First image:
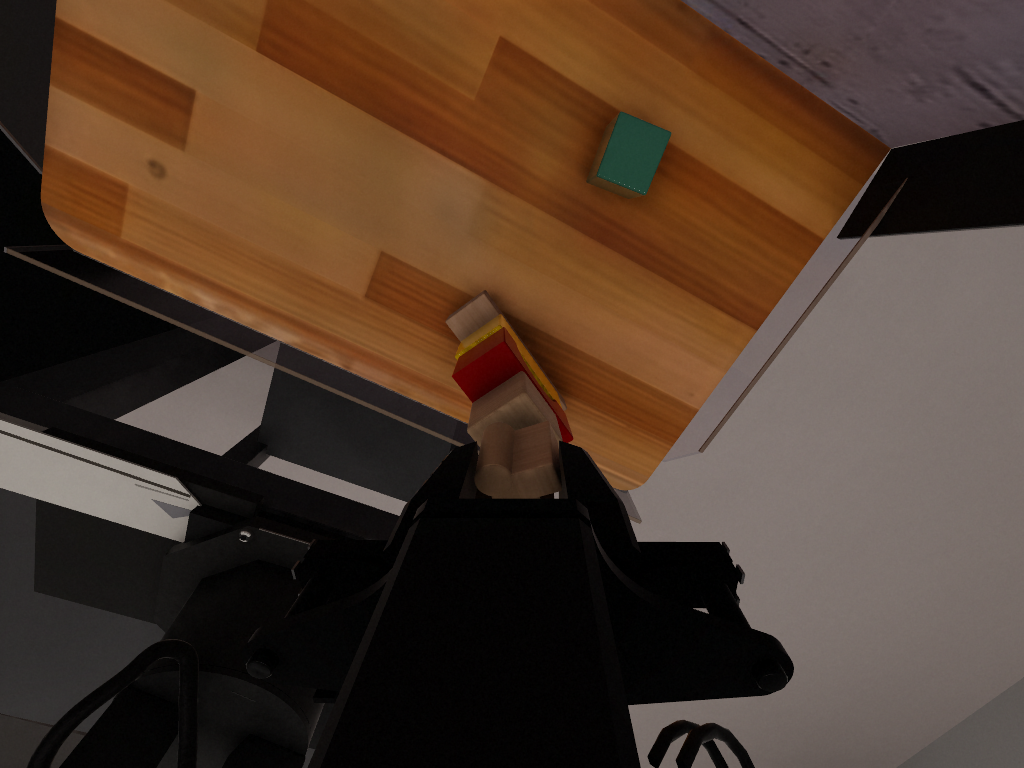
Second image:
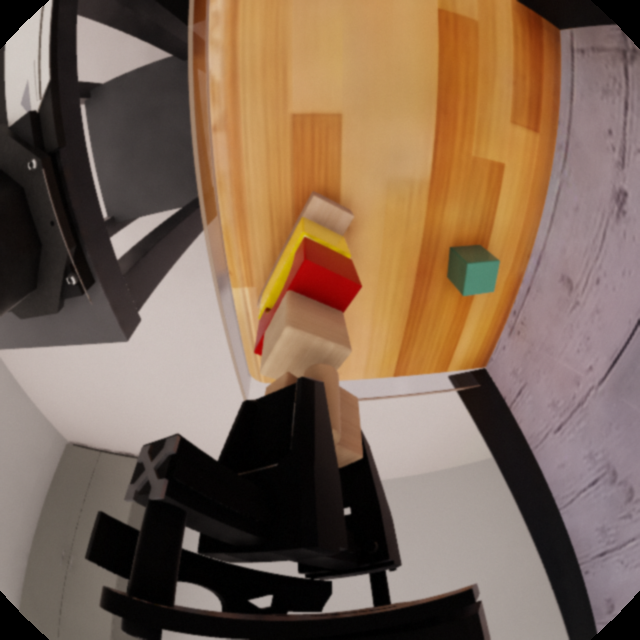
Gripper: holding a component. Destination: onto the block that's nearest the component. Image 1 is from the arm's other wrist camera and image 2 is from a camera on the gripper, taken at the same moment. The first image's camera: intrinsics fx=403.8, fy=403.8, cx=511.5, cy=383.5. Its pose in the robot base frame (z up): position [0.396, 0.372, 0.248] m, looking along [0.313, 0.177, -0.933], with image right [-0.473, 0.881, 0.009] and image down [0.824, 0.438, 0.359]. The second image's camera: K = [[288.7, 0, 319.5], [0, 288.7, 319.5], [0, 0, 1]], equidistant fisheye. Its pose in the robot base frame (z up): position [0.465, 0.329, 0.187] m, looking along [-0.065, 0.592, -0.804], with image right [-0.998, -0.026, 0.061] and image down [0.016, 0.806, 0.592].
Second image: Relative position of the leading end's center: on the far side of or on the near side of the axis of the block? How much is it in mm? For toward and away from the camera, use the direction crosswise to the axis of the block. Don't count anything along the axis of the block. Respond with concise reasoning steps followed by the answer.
The second image: leading end at (312, 392), block at (304, 364)
The first image: leading end at (519, 452), block at (515, 438)
Let g be the gap along the axis, d the offset away from the second image's camera, and s the offset to the right in the second image
s ≈ 2.6 mm
In the second image it looks 10.5 mm out along the axis: 0.71 g + 0.7 d - 0.01 s = 10.5
In the first image it looks 1.3 mm across the axis (right is positive): 0.88 d + 0.48 s = 1.3
Solving: g = 14.8 mm, d = 0.1 mm
Final answer: 0.1 mm to the far side
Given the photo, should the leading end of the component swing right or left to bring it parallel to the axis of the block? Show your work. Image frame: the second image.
Leading end at (312, 392)
10 mm back along its center line: (311, 414)
If it were straight, that would be at (313, 414)
The difference has a component of 2.3 px left
At about 2.88 px/mm, that's 2.3 / 2.88 = 0.8 mm
Its back end leans asin(0.8 / 10) = 5° that way, so its leading end points right
Final answer: Left
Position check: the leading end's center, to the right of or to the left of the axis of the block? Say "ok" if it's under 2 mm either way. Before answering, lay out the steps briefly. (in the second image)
Leading end at (312, 392), block at (304, 364)
Gap along the axis ≈ 14.7 mm
Pushed straight on, it lands at (311, 364)
Its miss has a component of 6.5 px right
Scale that way ≈ 2.46 px/mm
Offset = 6.5 / 2.46 = 2.6 mm
Final answer: Right
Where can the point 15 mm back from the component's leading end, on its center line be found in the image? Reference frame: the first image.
(518, 478)
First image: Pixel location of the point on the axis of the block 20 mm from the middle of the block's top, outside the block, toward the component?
(516, 466)
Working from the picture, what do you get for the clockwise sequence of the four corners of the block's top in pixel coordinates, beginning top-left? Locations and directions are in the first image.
(465, 431), (525, 392), (564, 446), (506, 481)
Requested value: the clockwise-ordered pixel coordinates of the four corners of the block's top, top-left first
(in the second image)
(286, 327), (353, 352), (319, 394), (258, 375)
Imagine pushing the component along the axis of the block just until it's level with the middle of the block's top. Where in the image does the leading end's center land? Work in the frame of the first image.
(518, 433)
